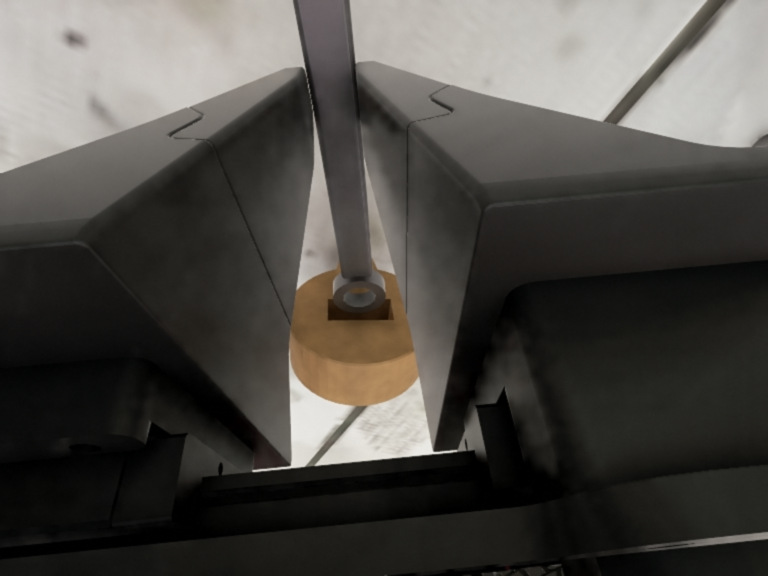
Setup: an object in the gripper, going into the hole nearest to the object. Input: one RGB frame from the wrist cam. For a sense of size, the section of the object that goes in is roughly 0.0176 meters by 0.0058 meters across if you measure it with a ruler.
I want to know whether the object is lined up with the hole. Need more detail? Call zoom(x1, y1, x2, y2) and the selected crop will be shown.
zoom(220, 150, 510, 440)
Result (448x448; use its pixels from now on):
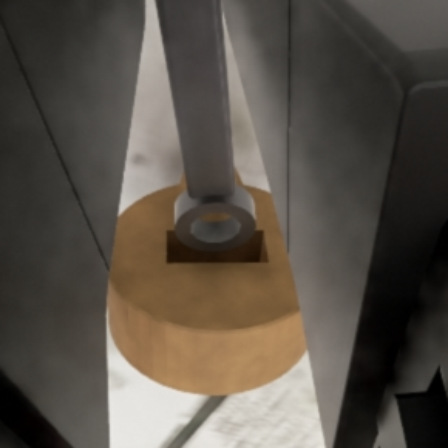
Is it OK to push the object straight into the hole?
No. Tilt the object's tail end 7 deg to the right and 14 deg further from the camera, pivoting on its leading end. Then guide it straight in.
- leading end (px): (218, 240)
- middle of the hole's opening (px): (216, 246)
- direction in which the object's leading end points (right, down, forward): [0.04, 0.61, 0.79]
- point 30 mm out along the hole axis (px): (223, 135)
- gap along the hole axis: 2 mm
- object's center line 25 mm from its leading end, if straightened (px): (223, 149)
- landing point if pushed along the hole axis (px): (217, 246)
